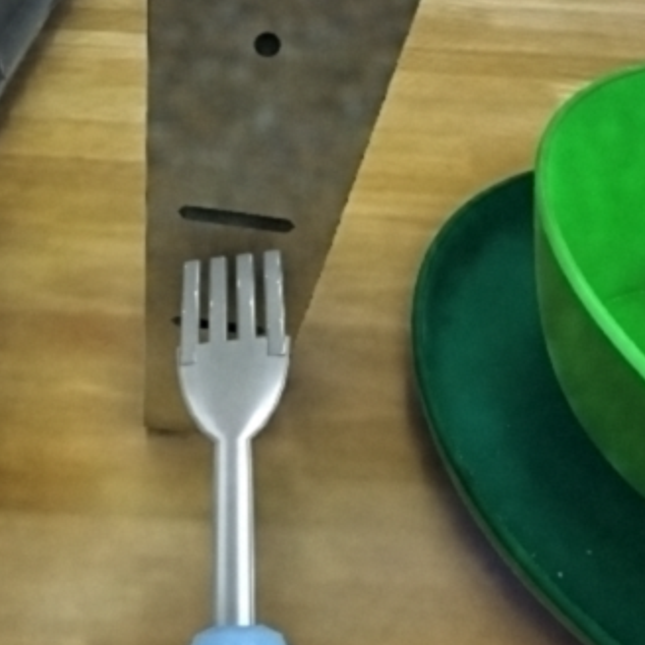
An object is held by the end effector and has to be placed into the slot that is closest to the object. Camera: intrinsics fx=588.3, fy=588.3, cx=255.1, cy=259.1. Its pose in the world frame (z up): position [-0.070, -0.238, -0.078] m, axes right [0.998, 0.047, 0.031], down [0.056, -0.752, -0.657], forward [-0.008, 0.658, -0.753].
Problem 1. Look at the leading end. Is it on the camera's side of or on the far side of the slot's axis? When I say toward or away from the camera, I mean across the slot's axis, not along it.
far side
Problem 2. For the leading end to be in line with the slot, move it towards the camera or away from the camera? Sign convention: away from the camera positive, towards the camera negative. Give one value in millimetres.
-5.4
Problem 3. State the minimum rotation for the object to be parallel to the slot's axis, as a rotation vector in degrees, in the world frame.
[-10, 0, -5]
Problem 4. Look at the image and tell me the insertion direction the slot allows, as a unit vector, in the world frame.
[0.00, 1.00, 0.00]
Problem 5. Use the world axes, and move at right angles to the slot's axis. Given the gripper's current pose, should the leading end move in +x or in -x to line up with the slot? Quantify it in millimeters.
0.6 mm +x
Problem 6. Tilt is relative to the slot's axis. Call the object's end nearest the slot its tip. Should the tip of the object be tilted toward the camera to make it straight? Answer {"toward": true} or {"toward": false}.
{"toward": false}
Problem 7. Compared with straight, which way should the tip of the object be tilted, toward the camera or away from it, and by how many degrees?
Away from the camera, 10°
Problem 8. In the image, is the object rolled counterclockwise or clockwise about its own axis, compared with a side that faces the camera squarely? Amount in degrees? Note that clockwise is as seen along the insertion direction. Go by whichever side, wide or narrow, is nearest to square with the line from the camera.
13° counterclockwise
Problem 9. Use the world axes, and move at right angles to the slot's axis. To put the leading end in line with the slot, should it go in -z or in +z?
+z
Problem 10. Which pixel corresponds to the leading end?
(231, 256)
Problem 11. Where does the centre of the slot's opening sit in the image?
(236, 219)
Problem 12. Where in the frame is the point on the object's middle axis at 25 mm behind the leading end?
(233, 393)
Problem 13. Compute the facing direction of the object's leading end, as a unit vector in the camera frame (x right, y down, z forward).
[-0.03, -0.86, 0.52]
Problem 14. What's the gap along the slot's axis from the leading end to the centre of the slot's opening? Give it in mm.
3.9 mm
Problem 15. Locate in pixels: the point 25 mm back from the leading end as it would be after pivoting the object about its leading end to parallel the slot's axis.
(219, 381)
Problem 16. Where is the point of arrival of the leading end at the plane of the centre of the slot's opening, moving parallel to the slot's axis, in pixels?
(233, 240)
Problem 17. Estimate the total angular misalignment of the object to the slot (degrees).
11
